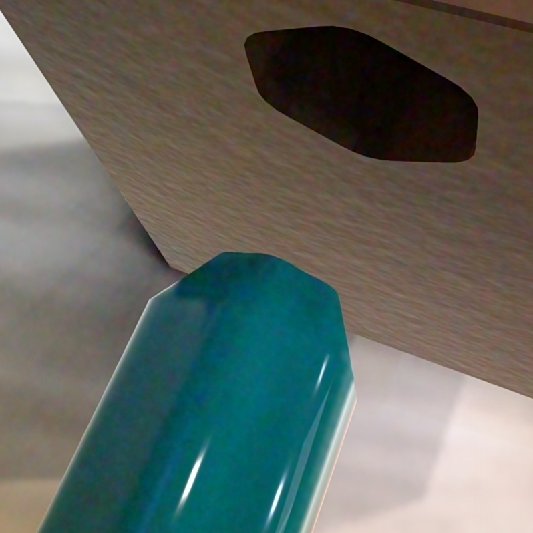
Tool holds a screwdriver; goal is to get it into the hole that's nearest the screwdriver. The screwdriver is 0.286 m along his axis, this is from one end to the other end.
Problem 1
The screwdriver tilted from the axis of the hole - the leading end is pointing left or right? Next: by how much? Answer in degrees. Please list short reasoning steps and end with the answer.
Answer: Leading end at (284, 275)
20 mm back along its center line: (200, 480)
If it were straight, that would be at (196, 481)
The difference has a component of 3.0 px right
At about 11.79 px/mm, that's 3.0 / 11.79 = 0.3 mm
Its rear end leans asin(0.3 / 20) = 1° that way, so its leading end points left
Final answer: 1 deg left

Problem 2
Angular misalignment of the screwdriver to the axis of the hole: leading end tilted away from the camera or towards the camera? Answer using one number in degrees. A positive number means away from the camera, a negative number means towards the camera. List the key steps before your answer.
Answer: If it were straight, the screwdriver would be seen about 74° from end-on
It's seen about 69° from end-on
Its rear end leans 74 - 69 = 5° towards the camera, so its leading end points away from the camera
Final answer: +5

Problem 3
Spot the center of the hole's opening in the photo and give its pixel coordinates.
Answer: (359, 99)

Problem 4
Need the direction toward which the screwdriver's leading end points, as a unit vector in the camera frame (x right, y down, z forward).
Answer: [0.39, -0.83, 0.41]

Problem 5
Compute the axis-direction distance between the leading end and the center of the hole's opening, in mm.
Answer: 19.6

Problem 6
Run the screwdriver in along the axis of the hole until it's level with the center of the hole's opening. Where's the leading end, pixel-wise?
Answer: (358, 99)
